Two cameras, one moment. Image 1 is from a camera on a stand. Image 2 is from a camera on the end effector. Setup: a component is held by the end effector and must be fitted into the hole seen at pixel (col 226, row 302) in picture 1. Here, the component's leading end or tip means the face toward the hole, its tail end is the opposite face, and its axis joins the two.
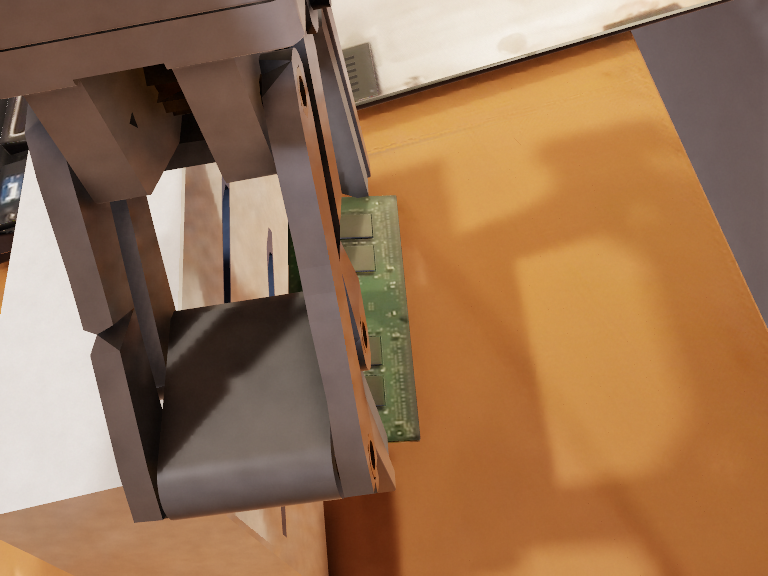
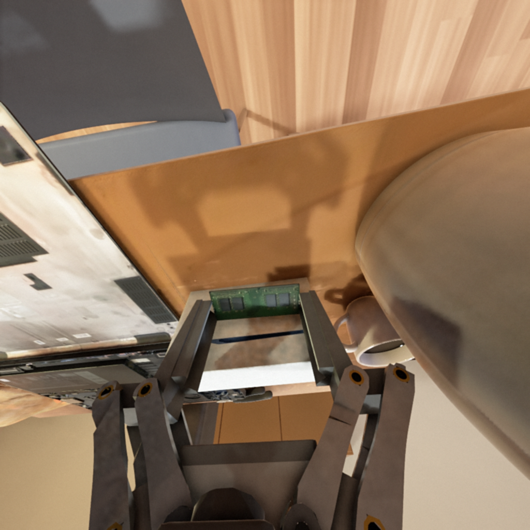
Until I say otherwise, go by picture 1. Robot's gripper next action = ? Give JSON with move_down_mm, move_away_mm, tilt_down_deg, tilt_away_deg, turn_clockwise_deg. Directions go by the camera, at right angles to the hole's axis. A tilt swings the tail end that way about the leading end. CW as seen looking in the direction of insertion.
{"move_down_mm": -5.8, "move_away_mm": -10.5, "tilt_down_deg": -12, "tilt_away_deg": -12, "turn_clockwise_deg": 0}
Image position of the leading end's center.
(288, 311)
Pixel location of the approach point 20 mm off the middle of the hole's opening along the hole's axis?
(309, 280)
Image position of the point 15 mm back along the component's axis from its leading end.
(351, 308)
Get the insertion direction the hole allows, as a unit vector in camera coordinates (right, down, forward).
[-0.96, 0.25, 0.16]
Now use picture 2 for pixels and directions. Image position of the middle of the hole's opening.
(262, 336)
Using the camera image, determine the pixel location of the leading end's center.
(257, 317)
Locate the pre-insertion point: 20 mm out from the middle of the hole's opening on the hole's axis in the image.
(258, 323)
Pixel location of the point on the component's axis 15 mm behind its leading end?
(255, 302)
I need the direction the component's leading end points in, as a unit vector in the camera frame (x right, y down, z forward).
[0.10, 0.92, 0.38]
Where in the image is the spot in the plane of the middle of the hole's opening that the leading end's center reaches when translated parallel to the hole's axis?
(259, 324)
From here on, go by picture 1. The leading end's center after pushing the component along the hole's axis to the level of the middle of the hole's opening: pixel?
(247, 322)
